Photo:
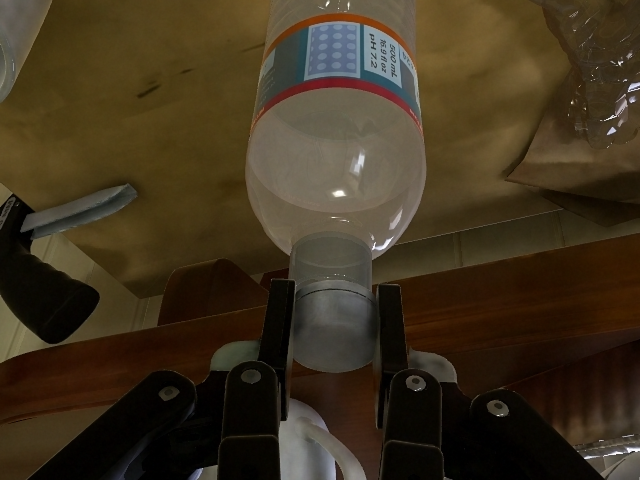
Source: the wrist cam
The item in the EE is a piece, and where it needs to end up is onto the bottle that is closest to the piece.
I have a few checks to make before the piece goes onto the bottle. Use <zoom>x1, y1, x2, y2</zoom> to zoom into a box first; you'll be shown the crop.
<zoom>230, 240, 420, 430</zoom>
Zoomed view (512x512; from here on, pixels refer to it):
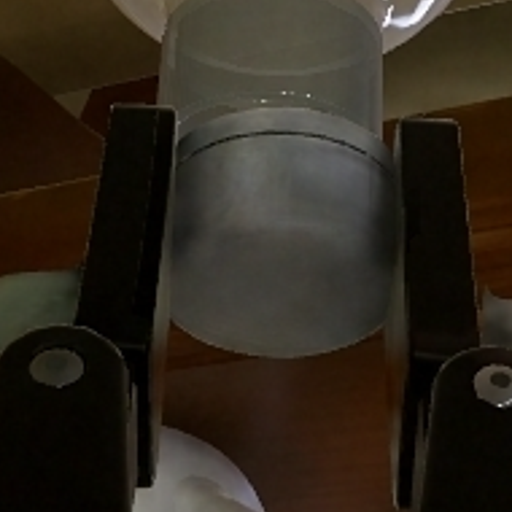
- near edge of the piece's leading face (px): [284, 103]
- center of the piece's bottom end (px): [280, 180]
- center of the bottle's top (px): [267, 156]

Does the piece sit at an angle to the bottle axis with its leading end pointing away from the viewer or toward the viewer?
away

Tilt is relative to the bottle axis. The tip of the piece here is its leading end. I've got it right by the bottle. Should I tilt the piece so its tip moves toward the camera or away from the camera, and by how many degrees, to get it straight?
Tip toward the camera, 6°
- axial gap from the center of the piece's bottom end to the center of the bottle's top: 4.7 mm
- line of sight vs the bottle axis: 58°

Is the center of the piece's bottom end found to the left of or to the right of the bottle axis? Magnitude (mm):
right, 1.6 mm

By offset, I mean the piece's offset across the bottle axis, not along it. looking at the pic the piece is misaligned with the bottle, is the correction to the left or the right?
to the left
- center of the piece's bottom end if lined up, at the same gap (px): [265, 192]

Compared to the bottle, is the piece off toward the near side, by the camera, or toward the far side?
Toward the near side, 2.7 mm.

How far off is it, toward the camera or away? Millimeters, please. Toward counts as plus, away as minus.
+2.7 mm
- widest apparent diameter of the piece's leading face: 241 px
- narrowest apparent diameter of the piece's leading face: 145 px

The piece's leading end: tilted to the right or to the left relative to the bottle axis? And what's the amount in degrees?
left, 1°

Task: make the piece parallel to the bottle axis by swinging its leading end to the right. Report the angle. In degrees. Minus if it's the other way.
1
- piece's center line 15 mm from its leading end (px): [279, 294]
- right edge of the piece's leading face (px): [401, 184]
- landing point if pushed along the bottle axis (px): [282, 144]
